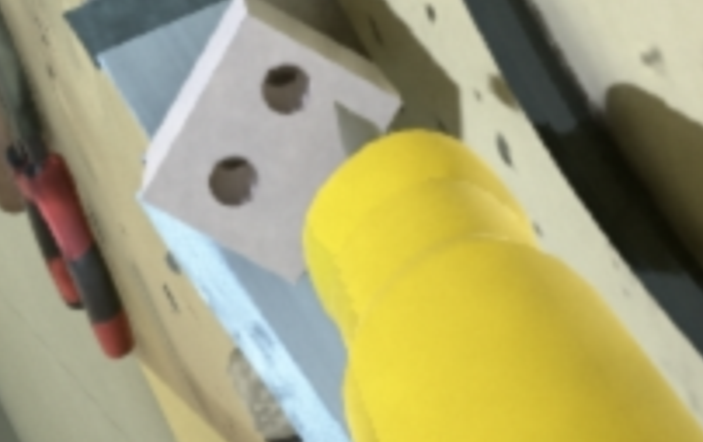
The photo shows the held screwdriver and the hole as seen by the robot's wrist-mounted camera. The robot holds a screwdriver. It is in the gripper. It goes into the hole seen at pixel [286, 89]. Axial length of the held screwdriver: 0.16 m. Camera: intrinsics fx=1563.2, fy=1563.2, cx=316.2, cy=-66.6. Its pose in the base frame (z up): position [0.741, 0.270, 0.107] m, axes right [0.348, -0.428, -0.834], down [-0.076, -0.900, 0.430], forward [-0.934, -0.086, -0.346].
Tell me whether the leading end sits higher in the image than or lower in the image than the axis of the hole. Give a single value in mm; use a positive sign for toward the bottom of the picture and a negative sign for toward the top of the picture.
-0.3

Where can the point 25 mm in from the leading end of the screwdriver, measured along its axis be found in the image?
[377, 170]

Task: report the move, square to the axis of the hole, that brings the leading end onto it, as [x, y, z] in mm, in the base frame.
[-2.2, 3.0, 6.7]

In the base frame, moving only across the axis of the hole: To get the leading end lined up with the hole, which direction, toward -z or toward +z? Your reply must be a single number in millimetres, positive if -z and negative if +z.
-6.7

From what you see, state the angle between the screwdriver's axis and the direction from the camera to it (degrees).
20

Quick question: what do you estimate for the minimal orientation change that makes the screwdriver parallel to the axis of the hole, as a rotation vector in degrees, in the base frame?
[-3, 0, 8]

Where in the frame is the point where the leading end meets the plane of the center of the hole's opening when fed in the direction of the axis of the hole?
[332, 87]

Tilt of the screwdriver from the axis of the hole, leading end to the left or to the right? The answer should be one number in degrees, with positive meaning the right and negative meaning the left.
-4

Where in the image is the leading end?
[348, 114]

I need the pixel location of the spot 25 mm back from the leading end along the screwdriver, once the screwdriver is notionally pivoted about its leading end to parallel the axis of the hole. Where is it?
[366, 147]

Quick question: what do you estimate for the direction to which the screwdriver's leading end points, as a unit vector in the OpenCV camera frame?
[-0.14, -0.19, 0.97]

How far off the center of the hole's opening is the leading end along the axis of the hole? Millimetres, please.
Unclear from nearly end-on: about 10 to 37 mm. A look from the side would help.

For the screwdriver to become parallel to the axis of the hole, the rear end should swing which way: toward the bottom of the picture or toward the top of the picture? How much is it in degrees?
7 degrees up

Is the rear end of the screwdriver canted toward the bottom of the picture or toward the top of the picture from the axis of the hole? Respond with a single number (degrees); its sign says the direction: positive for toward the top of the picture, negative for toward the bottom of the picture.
-7

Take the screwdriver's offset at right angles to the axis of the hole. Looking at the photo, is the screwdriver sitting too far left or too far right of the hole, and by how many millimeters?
Too far right, 7.7 mm

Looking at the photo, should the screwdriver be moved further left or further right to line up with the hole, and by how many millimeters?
Further left, 7.7 mm
